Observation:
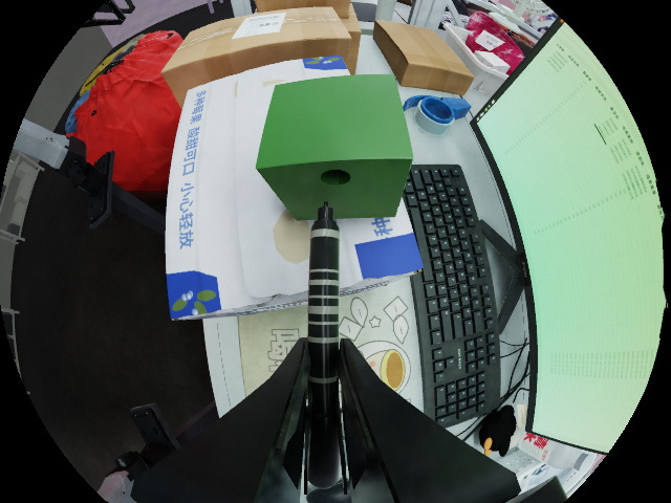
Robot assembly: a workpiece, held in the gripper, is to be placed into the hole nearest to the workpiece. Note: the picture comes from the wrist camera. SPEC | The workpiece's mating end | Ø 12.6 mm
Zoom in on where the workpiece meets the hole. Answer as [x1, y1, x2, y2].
[240, 130, 410, 300]
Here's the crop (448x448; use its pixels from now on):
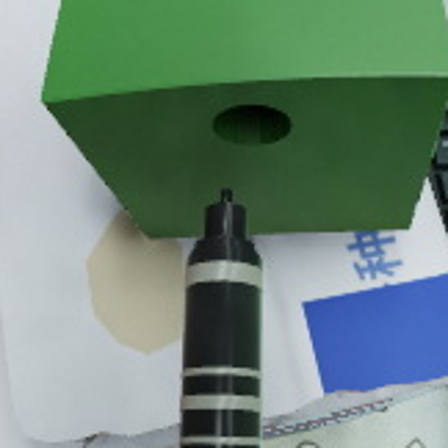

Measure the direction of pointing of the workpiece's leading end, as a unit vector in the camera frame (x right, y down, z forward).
[0.01, -0.97, 0.23]

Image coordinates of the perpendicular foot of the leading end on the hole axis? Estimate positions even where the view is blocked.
(251, 175)

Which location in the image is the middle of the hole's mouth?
(251, 126)

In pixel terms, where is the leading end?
(226, 188)

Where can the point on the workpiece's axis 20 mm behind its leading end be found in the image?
(223, 303)

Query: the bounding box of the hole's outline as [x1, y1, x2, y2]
[212, 104, 291, 145]

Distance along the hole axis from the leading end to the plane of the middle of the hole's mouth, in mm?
9 mm

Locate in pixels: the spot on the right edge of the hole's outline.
(292, 127)

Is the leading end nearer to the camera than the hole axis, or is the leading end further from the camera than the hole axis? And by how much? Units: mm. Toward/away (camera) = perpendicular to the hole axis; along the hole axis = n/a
further, 5 mm

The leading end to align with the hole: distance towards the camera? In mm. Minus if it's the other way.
5

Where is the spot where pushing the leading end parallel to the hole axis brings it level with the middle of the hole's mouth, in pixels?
(227, 140)

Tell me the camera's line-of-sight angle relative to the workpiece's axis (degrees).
64°
